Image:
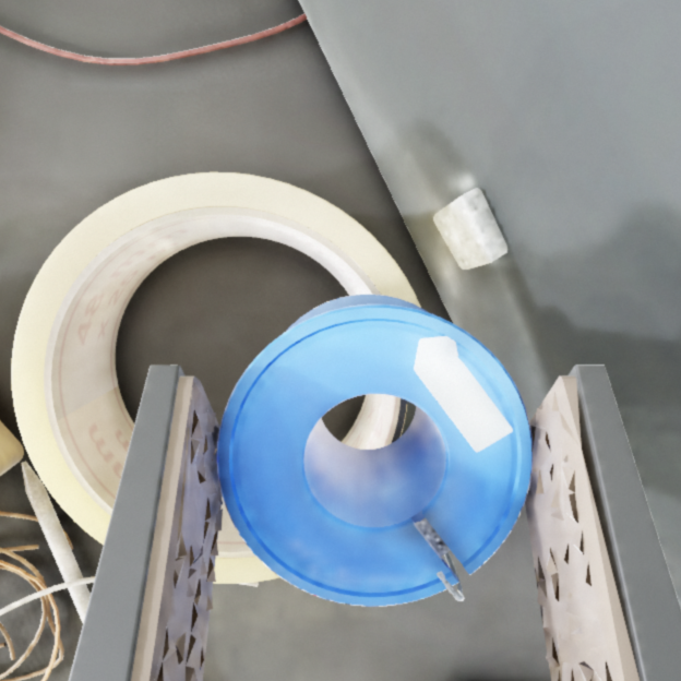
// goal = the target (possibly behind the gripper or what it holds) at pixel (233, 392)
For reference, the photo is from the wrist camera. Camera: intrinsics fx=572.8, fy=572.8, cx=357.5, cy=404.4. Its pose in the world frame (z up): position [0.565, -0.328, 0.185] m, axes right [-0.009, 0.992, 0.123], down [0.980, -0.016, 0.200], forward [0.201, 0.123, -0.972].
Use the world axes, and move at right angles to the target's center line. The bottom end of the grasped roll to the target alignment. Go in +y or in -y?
-y
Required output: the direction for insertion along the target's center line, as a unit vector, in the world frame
[0.00, 0.00, -1.00]
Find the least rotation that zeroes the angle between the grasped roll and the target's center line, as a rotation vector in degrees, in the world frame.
[-6, -1, 0]
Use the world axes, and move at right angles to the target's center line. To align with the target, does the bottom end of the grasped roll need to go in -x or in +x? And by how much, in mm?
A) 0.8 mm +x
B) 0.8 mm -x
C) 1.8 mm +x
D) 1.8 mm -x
D
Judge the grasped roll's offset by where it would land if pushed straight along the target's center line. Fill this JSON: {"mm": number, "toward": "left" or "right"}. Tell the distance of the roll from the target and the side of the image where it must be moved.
{"mm": 30.9, "toward": "left"}
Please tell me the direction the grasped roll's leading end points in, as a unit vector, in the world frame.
[-0.02, 0.11, -0.99]
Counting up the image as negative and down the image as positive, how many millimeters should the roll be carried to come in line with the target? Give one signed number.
-2.1 mm
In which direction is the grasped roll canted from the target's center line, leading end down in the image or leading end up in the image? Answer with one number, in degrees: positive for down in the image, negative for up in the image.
-1
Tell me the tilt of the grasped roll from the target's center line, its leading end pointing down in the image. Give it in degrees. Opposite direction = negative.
-1
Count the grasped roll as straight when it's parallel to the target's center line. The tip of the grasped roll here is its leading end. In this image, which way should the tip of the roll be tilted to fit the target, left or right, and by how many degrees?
Left, 6 degrees
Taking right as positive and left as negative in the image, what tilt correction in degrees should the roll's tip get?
-6°
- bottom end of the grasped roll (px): [367, 402]
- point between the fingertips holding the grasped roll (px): [375, 413]
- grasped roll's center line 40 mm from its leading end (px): [374, 456]
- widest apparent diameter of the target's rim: 350 px
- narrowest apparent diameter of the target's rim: 334 px
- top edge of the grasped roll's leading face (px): [368, 293]
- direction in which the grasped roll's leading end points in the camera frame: [-0.01, -0.22, 0.97]
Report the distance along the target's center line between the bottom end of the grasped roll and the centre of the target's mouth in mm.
Hard to tell from nearly end-on: about 0 to 13 mm. A side view would help.
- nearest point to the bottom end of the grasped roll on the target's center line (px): [231, 397]
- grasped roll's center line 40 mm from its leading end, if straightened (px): [401, 451]
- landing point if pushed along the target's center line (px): [364, 398]
